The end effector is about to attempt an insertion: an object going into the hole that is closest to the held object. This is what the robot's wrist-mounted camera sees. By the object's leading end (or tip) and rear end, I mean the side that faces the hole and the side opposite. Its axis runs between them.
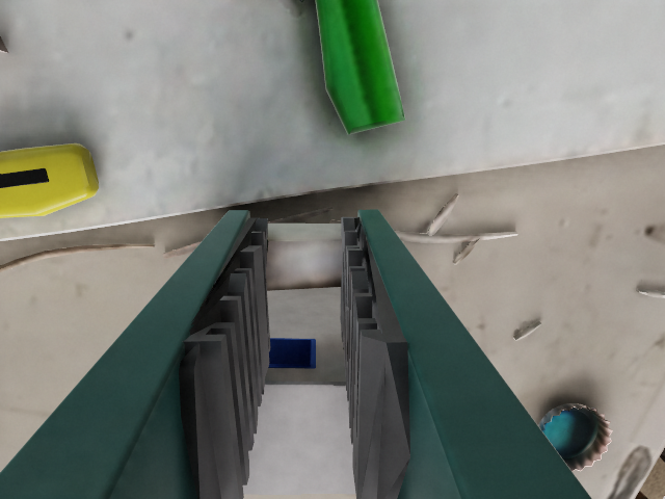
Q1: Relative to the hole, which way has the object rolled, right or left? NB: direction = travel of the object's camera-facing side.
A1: Right
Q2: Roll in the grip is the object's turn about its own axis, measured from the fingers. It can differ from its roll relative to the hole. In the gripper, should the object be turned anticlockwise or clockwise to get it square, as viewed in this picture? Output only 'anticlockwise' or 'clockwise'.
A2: clockwise
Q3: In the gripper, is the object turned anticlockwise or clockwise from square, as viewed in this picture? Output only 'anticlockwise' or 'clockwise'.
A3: anticlockwise
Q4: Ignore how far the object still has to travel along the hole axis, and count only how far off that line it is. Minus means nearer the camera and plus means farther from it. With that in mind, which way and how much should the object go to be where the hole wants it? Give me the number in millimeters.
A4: +1.1 mm
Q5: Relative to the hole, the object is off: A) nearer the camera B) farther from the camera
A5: A
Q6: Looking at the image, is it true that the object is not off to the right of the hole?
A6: No
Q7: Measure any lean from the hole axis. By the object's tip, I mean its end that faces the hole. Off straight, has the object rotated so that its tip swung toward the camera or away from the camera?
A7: Away from the camera
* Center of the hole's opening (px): (265, 351)
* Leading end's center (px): (306, 277)
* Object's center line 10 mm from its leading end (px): (307, 231)
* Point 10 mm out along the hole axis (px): (265, 308)
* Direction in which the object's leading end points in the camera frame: [-0.03, 0.93, 0.36]
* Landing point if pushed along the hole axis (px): (304, 353)
